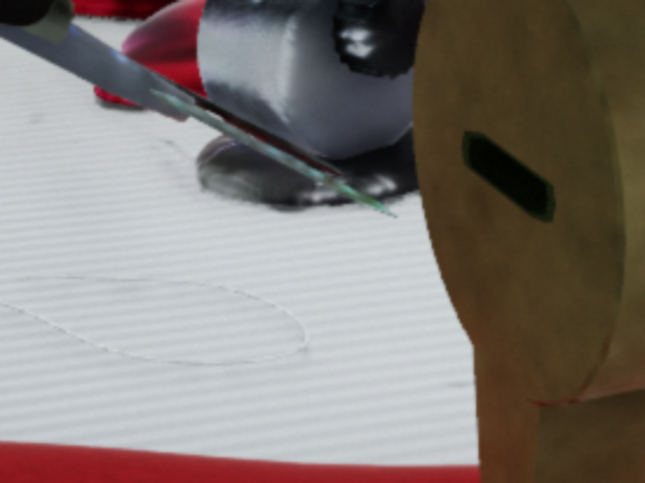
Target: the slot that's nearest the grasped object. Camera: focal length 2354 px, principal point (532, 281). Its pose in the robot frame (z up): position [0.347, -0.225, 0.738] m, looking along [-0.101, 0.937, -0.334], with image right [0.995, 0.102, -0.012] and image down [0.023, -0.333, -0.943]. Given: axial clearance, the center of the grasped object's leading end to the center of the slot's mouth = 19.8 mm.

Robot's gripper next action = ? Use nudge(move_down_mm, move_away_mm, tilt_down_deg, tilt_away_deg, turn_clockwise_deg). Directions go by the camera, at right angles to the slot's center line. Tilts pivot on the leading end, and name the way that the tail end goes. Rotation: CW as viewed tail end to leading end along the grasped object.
nudge(-0.6, 7.3, 30, 16, 0)
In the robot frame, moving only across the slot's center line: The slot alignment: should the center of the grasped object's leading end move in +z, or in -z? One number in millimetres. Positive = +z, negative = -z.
-1.8
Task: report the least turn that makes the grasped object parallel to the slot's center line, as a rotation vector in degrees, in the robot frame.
[18, -28, -4]
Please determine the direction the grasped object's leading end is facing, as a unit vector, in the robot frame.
[0.67, 0.50, -0.55]
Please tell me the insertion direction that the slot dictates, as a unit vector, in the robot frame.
[0.84, 0.54, 0.00]
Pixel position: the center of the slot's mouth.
(506, 174)
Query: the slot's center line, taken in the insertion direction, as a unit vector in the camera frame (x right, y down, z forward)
[0.89, -0.16, 0.42]
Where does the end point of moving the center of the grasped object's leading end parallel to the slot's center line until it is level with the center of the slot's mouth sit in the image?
(533, 175)
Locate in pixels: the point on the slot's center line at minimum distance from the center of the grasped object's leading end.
(354, 198)
